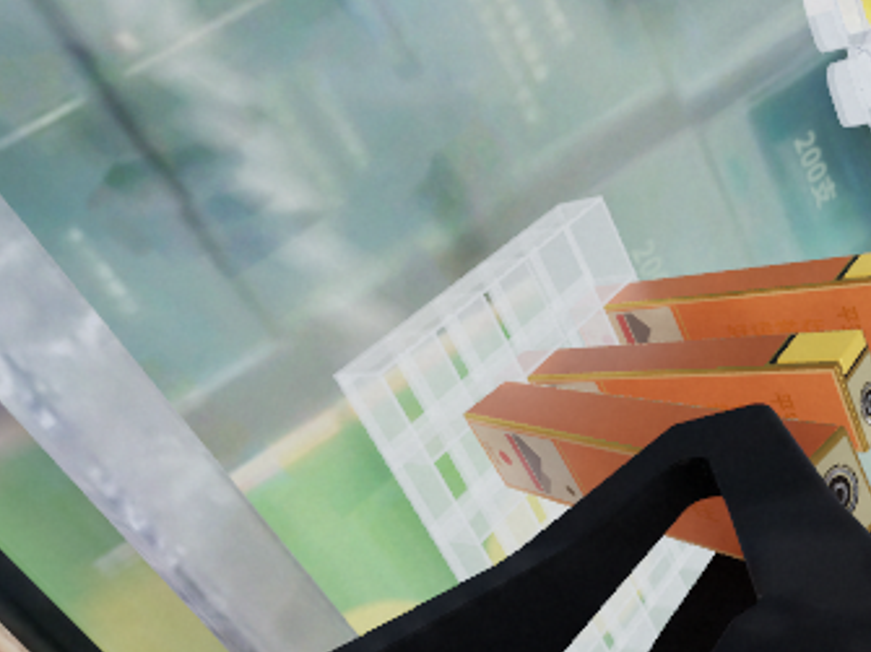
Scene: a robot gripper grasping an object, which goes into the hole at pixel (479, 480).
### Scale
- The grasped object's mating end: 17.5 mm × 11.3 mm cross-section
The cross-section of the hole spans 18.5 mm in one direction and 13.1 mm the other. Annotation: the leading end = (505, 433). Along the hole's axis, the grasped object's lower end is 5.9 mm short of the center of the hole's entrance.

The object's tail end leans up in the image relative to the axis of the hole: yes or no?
No

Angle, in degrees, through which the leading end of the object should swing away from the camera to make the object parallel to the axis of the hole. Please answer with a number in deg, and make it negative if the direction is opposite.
-11.1

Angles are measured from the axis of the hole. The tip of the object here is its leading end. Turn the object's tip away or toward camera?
toward
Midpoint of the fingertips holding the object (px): (750, 479)
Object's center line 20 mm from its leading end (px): (564, 446)
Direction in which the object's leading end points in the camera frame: [-0.60, -0.05, 0.80]
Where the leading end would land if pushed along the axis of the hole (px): (485, 433)
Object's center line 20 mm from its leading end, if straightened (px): (582, 435)
